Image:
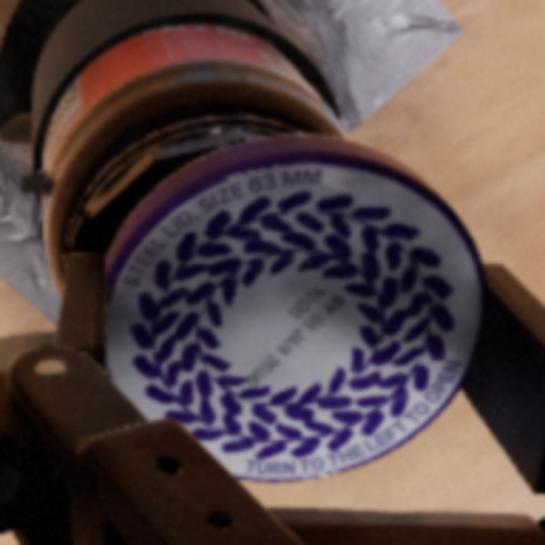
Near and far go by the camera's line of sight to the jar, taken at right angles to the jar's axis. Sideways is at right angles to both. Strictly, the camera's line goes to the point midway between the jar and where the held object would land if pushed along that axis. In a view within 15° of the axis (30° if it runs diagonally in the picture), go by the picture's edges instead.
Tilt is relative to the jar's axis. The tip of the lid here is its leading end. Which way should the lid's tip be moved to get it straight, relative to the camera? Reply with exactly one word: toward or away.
away
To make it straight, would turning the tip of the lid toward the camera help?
No
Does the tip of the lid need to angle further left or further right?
Further left
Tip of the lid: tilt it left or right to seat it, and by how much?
Left by 3°
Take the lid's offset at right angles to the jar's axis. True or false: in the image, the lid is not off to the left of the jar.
True
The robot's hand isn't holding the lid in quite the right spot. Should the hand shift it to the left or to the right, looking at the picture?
It should shift it to the left.
